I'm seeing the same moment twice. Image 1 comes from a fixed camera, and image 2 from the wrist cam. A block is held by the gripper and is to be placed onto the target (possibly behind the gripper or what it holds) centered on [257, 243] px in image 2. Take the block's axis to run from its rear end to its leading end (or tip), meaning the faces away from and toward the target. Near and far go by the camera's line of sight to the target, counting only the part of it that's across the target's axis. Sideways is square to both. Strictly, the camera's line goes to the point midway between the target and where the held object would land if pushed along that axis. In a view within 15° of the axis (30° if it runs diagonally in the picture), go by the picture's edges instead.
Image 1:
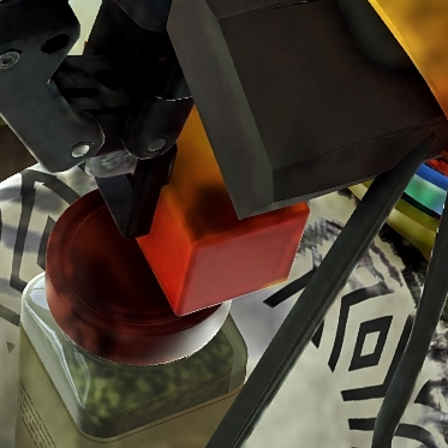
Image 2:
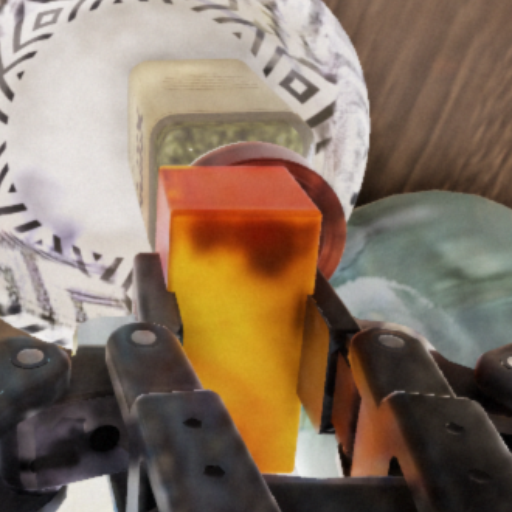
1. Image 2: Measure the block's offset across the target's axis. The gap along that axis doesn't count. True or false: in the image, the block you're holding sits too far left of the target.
True

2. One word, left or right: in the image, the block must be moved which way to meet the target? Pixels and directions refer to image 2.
right

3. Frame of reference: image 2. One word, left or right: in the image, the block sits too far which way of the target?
left

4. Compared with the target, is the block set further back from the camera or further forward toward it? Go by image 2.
Further back

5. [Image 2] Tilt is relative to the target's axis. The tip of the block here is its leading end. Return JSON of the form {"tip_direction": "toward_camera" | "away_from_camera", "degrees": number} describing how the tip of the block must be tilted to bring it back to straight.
{"tip_direction": "toward_camera", "degrees": 4}

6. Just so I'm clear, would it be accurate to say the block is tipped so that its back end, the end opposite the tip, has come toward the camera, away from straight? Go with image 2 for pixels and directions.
Yes
